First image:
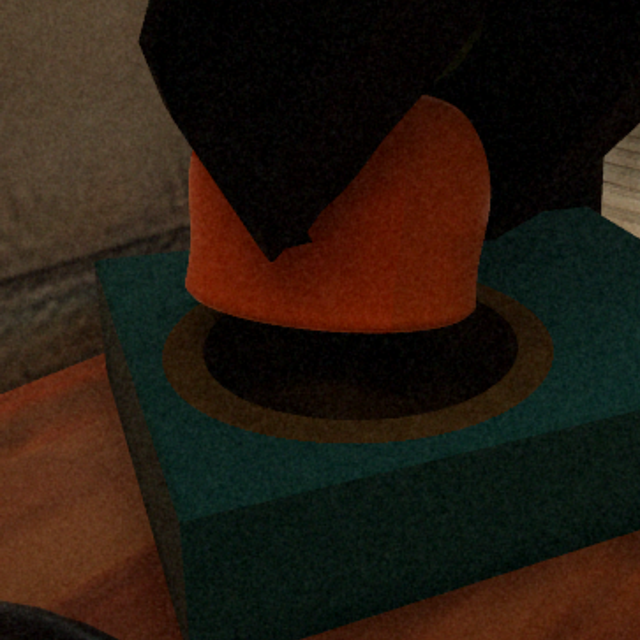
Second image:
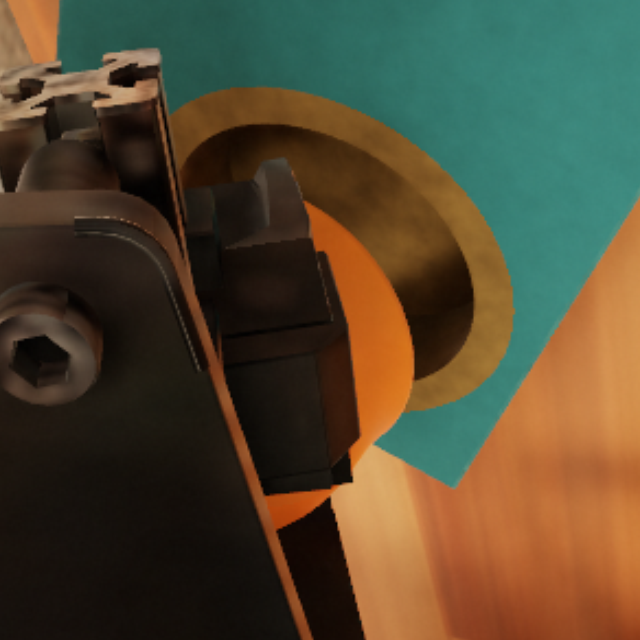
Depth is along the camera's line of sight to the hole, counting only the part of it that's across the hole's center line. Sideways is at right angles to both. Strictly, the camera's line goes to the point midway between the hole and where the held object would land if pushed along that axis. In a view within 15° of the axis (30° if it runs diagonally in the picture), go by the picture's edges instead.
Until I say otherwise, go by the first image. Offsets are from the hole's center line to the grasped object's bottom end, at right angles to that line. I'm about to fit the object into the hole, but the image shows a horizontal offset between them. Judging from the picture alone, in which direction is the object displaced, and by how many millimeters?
Left, 3.9 mm.
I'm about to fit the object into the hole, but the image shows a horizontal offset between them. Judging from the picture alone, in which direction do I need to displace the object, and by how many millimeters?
Right, 3.9 mm.
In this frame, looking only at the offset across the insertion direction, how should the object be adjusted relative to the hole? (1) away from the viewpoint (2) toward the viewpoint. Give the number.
1
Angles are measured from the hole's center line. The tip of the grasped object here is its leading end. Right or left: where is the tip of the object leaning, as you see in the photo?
left
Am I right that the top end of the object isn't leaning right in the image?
No
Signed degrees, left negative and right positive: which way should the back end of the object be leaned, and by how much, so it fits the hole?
-5°
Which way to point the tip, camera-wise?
Away from the camera.
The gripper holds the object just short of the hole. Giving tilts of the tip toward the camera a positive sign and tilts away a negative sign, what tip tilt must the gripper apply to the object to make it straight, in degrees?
-12°
